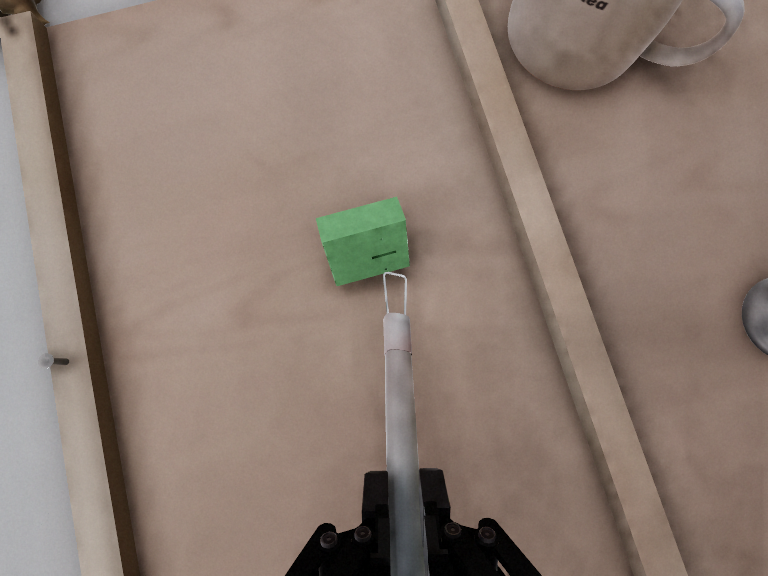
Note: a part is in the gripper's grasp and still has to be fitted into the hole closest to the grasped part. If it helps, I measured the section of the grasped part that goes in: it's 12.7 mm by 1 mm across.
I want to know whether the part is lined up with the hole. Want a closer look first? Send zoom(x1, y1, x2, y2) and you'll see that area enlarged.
zoom(340, 240, 470, 370)
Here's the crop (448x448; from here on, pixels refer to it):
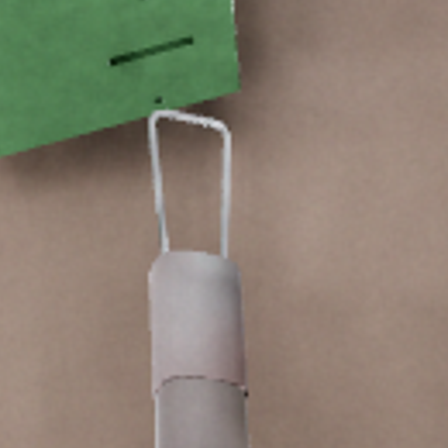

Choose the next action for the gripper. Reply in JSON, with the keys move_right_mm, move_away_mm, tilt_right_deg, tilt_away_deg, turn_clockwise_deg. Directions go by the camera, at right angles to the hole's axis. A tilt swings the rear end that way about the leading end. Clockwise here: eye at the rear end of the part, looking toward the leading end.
{"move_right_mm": -2.3, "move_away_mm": 1.8, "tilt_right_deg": 12, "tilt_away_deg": 9, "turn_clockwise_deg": -24}

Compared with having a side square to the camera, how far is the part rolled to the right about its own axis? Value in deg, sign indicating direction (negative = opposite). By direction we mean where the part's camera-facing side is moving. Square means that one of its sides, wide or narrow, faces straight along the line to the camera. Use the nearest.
+20

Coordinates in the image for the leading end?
(189, 114)

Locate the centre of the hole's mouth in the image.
(150, 51)

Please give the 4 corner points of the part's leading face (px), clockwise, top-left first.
(153, 105), (226, 119), (223, 124), (151, 109)

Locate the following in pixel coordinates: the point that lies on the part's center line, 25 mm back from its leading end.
(194, 251)

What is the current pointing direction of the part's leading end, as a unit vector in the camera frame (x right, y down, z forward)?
[-0.02, -0.77, 0.64]

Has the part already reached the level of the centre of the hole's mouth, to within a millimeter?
No

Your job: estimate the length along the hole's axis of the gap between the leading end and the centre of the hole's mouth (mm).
14.4

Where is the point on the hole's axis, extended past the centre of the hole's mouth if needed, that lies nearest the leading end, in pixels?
(176, 126)

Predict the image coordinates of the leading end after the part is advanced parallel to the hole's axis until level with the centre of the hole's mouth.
(163, 39)
